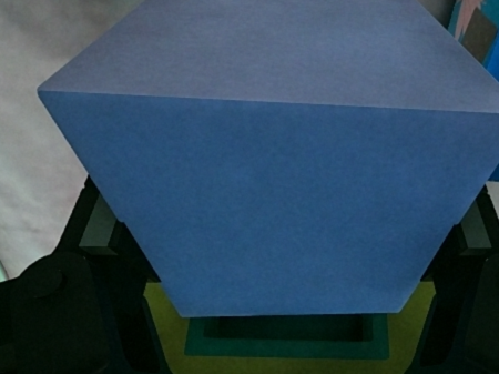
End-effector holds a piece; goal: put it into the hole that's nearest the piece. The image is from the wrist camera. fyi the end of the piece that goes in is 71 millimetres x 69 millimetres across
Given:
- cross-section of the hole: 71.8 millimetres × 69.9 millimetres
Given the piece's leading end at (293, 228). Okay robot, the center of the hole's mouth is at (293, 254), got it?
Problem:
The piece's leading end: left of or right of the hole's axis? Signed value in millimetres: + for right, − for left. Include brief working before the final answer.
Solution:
Leading end at (293, 228), hole at (293, 254)
Gap along the axis ≈ 23.2 mm
Pushed straight in, it lands at (294, 246)
Its miss has a component of 1.2 px right
Scale that way ≈ 2.19 px/mm
Offset = 1.2 / 2.19 = 0.5 mm
Final answer: 0.5

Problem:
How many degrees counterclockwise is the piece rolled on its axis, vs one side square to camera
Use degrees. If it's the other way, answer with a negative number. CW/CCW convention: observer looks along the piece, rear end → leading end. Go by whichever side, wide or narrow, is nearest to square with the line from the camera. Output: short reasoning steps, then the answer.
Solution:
Across its leading end, its midline runs from (204, 228) to (379, 228)
Square to the camera, that would run from (203, 230) to (379, 226)
So it's rolled about 2° clockwise
Final answer: -2

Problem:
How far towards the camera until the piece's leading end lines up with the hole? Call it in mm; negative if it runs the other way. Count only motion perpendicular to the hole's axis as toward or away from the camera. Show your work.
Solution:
Leading end at (293, 228), hole at (293, 254)
Gap along the axis ≈ 23.2 mm
Pushed straight in, it lands at (294, 246)
Its miss has a component of 7.9 px farther from the camera
Scale that way ≈ 2.11 px/mm
Offset = 7.9 / 2.11 = 3.7 mm
Final answer: 3.7

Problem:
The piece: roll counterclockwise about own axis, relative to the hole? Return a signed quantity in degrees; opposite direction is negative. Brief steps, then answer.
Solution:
Across its leading end, its midline runs from (204, 228) to (379, 228)
Matched to the hole, that would run from (205, 225) to (380, 231)
So it's rolled about 3° counterclockwise
Final answer: 3

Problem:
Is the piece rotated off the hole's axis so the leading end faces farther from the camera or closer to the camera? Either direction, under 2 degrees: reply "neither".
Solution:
closer

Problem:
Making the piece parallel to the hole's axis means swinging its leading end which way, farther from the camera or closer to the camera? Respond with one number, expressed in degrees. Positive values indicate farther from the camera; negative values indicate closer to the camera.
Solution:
18

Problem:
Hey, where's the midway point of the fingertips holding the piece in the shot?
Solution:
(296, 144)

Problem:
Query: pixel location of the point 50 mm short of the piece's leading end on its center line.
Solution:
(290, 110)

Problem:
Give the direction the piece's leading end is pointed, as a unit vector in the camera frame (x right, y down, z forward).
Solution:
[-0.04, 0.66, 0.75]
